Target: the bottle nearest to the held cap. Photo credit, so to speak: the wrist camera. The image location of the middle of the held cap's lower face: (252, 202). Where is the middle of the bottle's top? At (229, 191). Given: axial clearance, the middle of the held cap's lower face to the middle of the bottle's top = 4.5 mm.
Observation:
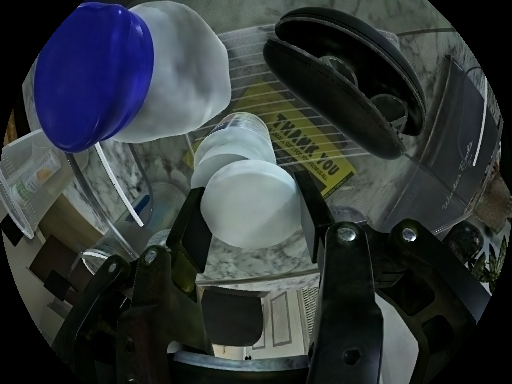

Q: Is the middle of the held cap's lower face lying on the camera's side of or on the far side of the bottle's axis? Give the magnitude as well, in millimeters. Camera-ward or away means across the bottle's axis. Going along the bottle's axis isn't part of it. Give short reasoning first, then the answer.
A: Leading end at (252, 202), bottle at (229, 191)
Gap along the axis ≈ 4.5 mm
Pushed straight on, it lands at (252, 197)
Its miss has a component of 3.4 px away from the camera
Scale that way ≈ 1.61 px/mm
Offset = 3.4 / 1.61 = 2.1 mm
So: Far side, 2.1 mm
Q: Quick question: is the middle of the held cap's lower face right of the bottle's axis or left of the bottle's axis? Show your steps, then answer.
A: Leading end at (252, 202), bottle at (229, 191)
Gap along the axis ≈ 4.5 mm
Pushed straight on, it lands at (252, 197)
Its miss has a component of 23.1 px right
Scale that way ≈ 1.99 px/mm
Offset = 23.1 / 1.99 = 11.6 mm
So: Right
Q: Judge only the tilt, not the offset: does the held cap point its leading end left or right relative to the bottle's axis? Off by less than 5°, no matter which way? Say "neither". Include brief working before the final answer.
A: Leading end at (252, 202)
10 mm back along its center line: (251, 217)
If it were straight, that would be at (251, 216)
The difference has a component of 0.3 px left
At about 2.25 px/mm, that's 0.3 / 2.25 = 0.1 mm
Its tail end leans asin(0.1 / 10) = 1° that way, so its leading end points right
So: neither
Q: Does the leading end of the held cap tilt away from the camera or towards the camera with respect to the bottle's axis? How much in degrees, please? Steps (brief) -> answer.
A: If it were straight, the held cap would be seen about 38° from end-on
It's seen about 39° from end-on
Its tail end leans 39 - 38 = 1° away from the camera, so its leading end points towards the camera
So: Towards, 1°
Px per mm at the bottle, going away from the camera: 1.6
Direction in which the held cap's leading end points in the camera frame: [0.01, -0.58, 0.82]
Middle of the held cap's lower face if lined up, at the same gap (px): (228, 197)
